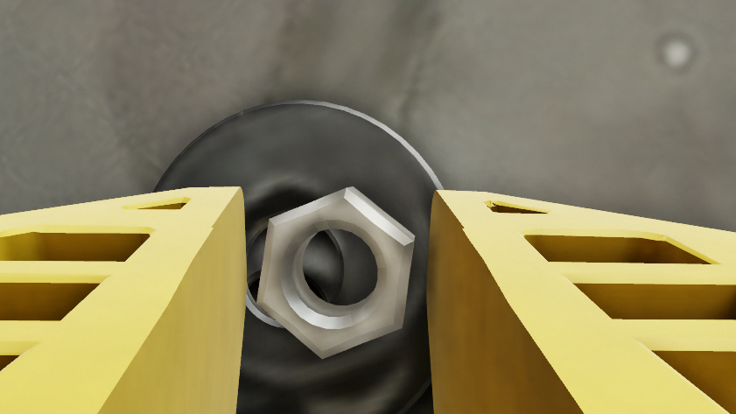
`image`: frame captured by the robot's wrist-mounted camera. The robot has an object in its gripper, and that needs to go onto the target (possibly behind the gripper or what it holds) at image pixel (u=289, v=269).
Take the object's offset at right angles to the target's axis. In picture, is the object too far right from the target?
Yes
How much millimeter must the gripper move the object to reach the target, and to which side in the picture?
8.8 mm to the left
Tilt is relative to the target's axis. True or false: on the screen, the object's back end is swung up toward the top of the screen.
False
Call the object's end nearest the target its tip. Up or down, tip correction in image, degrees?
Down 6°
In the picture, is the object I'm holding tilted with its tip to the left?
Yes
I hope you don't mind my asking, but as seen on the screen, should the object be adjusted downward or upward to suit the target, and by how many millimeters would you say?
Downward, 0.8 mm
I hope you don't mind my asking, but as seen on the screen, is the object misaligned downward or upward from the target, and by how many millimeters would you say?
Upward, 0.8 mm
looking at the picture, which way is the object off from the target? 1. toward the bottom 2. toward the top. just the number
2
